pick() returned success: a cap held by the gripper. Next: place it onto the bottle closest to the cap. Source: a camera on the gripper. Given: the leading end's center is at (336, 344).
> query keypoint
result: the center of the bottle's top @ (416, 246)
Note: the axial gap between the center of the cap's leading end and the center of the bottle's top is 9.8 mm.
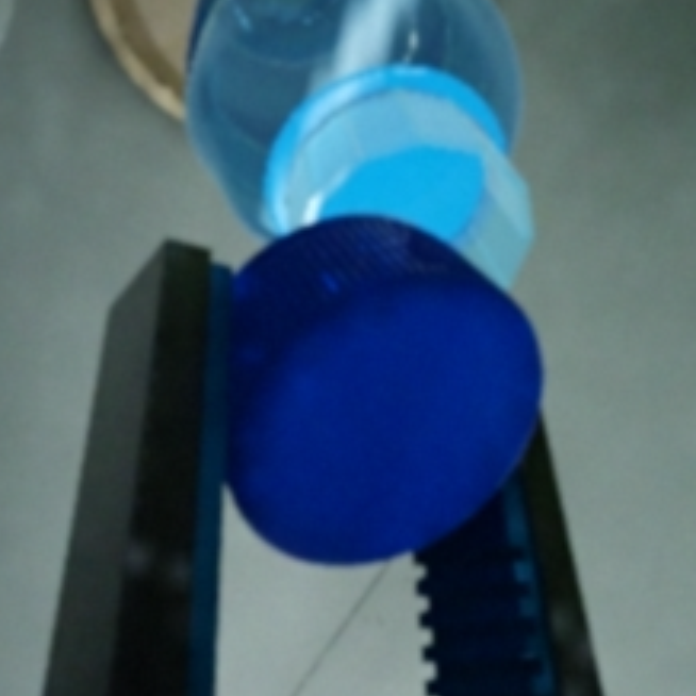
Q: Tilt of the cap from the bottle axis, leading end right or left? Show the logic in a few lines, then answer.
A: Leading end at (336, 344)
20 mm back along its center line: (402, 435)
If it were straight, that would be at (363, 457)
The difference has a component of 44.1 px right
At about 8.6 px/mm, that's 44.1 / 8.6 = 5.1 mm
Its rear end leans asin(5.1 / 20) = 15° that way, so its leading end points left
Answer: Left

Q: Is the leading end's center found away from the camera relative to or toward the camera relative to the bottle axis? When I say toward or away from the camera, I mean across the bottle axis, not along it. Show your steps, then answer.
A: Leading end at (336, 344), bottle at (416, 246)
Gap along the axis ≈ 9.8 mm
Pushed straight on, it lands at (327, 302)
Its miss has a component of 25.0 px away from the camera
Scale that way ≈ 5.39 px/mm
Offset = 25.0 / 5.39 = 4.6 mm
Answer: Away

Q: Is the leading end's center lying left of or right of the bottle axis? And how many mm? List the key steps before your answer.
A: Leading end at (336, 344), bottle at (416, 246)
Gap along the axis ≈ 9.8 mm
Pushed straight on, it lands at (327, 302)
Its miss has a component of 102.5 px left
Scale that way ≈ 6.71 px/mm
Offset = 102.5 / 6.71 = 15.3 mm
Answer: Left, 15.3 mm

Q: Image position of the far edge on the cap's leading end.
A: (375, 441)

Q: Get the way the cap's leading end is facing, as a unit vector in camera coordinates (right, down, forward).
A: [-0.37, -0.37, 0.85]

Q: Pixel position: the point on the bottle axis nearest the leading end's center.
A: (434, 285)

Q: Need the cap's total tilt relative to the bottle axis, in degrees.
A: 15 deg
